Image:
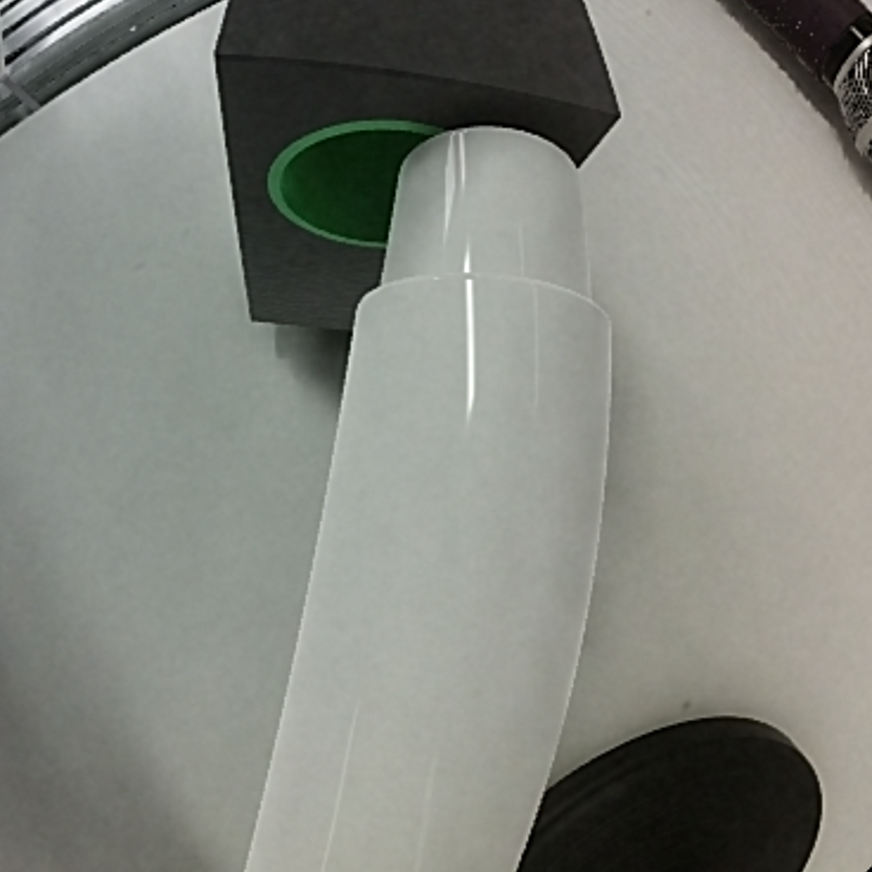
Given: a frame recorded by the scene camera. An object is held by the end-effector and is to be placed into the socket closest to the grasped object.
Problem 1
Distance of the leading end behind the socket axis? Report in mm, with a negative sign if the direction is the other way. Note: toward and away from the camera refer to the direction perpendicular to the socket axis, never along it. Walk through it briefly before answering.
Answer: Leading end at (490, 179), socket at (386, 195)
Gap along the axis ≈ 1.9 mm
Pushed straight in, it lands at (489, 168)
Its miss has a component of 25.9 px toward the viewer
Scale that way ≈ 3.74 px/mm
Offset = 25.9 / 3.74 = 6.9 mm
Answer: -6.9

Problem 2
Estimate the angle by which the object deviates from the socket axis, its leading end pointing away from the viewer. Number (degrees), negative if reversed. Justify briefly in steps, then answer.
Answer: If it were straight, the object would be seen about 57° from end-on
It's seen about 57° from end-on
Its back end leans 57 - 57 = 0°
Answer: 0

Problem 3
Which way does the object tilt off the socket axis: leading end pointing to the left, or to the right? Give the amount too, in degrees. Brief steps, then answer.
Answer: Leading end at (490, 179)
50 mm back along its center line: (453, 568)
If it were straight, that would be at (492, 571)
The difference has a component of 38.9 px to the left
At about 8.72 px/mm, that's 38.9 / 8.72 = 4.5 mm
Its back end leans asin(4.5 / 50) = 5° that way, so its leading end points to the right
Answer: 5 degrees right
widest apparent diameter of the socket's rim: 214 px
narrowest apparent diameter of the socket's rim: 113 px
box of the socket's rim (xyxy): [279, 129, 493, 243]
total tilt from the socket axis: 5 degrees
